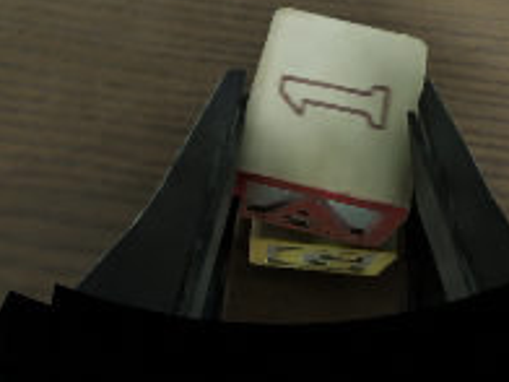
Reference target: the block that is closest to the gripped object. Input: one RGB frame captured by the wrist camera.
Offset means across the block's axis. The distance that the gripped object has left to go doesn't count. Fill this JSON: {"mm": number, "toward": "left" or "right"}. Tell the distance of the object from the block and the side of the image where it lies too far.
{"mm": 3.6, "toward": "left"}

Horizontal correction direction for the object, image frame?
right

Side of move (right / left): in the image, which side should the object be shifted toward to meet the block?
Right

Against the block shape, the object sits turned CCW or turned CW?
CW

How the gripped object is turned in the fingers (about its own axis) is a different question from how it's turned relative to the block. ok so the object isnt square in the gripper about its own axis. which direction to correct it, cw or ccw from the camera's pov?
ccw

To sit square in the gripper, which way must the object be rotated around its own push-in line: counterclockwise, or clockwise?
It must be rotated counterclockwise, by 10 degrees.

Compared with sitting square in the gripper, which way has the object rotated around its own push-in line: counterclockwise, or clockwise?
It has rotated clockwise, by 10 degrees.
